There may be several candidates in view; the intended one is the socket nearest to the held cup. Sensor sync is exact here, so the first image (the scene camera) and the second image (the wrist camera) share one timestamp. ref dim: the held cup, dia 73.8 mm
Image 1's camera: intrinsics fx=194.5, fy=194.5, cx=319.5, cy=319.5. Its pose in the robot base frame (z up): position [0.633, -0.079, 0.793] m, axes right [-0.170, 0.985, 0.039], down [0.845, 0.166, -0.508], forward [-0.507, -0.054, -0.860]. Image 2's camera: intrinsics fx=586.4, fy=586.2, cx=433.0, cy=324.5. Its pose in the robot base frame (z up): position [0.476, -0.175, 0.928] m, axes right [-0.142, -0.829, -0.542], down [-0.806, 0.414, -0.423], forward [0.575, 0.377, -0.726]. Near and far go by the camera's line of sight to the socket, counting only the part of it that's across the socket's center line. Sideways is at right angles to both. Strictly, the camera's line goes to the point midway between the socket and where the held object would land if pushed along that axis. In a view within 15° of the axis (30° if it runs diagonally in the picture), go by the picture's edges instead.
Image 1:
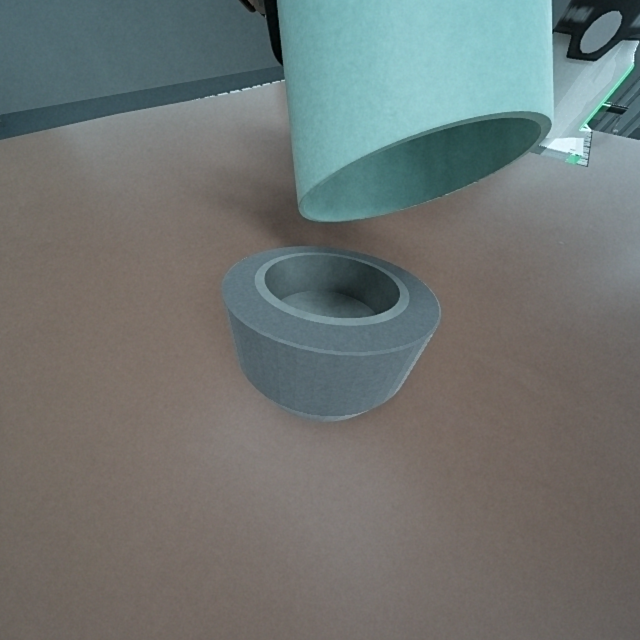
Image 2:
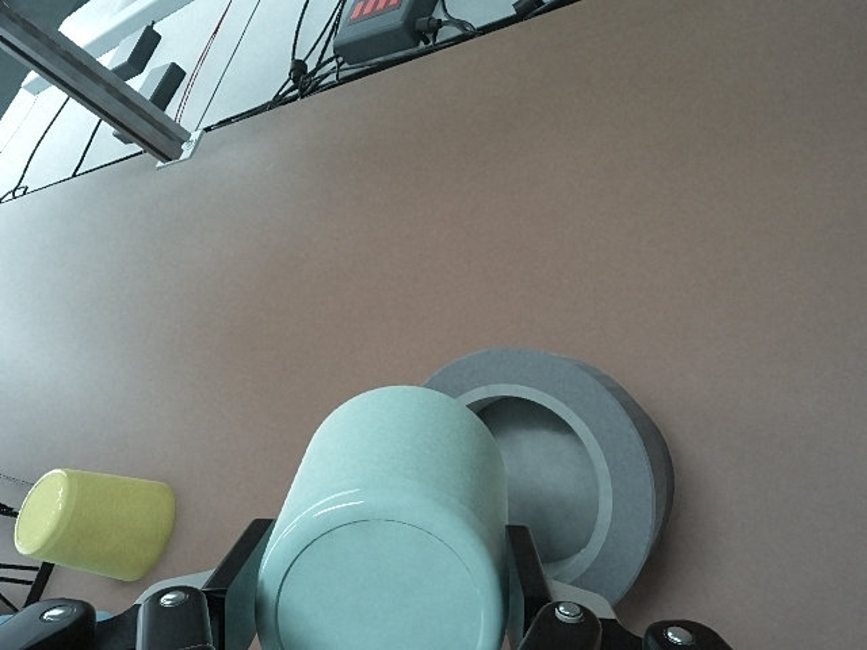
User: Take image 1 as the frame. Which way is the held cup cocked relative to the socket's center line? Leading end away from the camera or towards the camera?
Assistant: Towards
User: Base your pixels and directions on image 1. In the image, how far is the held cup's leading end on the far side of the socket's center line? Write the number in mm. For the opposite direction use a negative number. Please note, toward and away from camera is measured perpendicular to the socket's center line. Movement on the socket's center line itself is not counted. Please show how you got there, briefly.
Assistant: Image 1: leading end at [397, 191], socket at [332, 278]
Image 2: leading end at [403, 487], socket at [505, 487]
Let g be the gap along the axis, d the offset away from image 1's camera, and s the offset to the right in image 1
s ≈ 20.0 mm
In image 1 it looks 34.1 mm out along the axis: 0.91 g + 0.42 d - 0.04 s = 34.1
In image 2 it looks -15.2 mm across the axis (down is positive): 0.99 d - 0.16 s = -15.2
Solving: g = 43.9 mm, d = -12.1 mm
=> -12.1
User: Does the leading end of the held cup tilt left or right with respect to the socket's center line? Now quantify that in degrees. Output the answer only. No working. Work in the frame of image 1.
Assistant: Right, 20°
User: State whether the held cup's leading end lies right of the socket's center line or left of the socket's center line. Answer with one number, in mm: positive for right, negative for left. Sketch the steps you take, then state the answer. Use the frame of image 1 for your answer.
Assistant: Leading end at [397, 191], socket at [332, 278]
Gap along the axis ≈ 44.0 mm
Pushed straight in, it lands at [367, 295]
Its miss has a component of 37.6 px right
Scale that way ≈ 1.88 px/mm
Offset = 37.6 / 1.88 = 20.0 mm
=> 20.0
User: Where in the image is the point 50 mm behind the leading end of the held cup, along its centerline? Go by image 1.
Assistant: [383, 7]
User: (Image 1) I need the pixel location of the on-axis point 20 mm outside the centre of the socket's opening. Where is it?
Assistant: [338, 241]
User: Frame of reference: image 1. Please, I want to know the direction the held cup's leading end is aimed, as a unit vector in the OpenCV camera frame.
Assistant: [0.18, 0.95, 0.25]
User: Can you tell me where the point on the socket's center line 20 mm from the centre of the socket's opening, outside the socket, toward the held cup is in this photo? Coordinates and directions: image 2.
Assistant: [487, 496]
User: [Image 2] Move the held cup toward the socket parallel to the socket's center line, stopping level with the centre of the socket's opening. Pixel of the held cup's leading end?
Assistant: [454, 470]
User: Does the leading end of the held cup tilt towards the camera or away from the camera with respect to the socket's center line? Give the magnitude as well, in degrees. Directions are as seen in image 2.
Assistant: Away, 20°
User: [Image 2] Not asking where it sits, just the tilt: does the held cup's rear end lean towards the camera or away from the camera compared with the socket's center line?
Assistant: Towards
